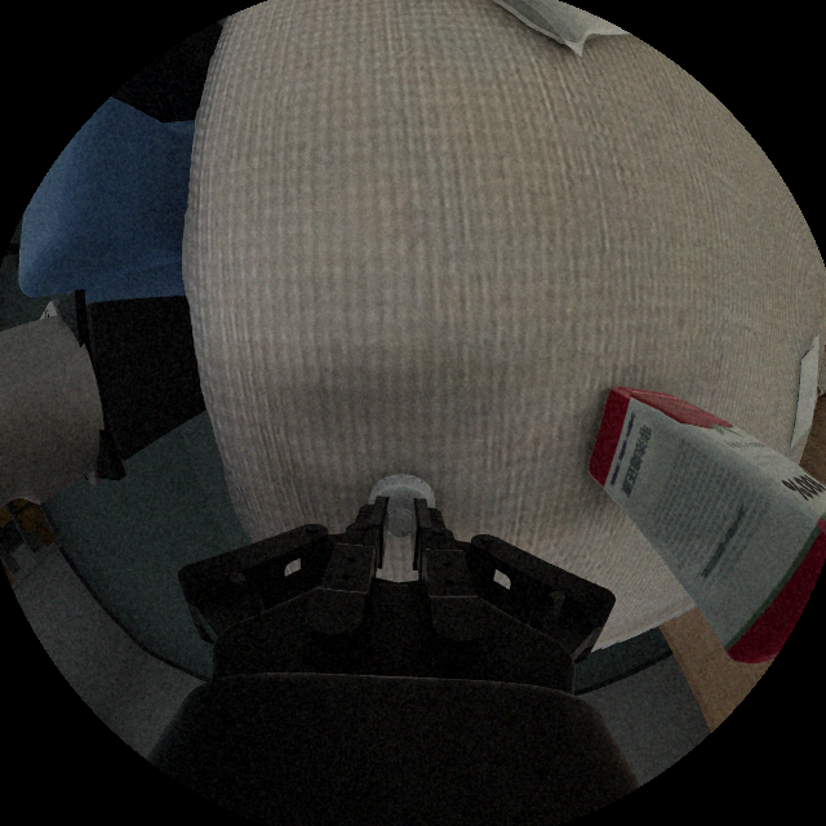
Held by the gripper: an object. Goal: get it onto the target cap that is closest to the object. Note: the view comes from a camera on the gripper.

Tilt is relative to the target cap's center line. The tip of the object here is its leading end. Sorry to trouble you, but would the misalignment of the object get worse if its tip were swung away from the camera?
Yes

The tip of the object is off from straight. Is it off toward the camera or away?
away
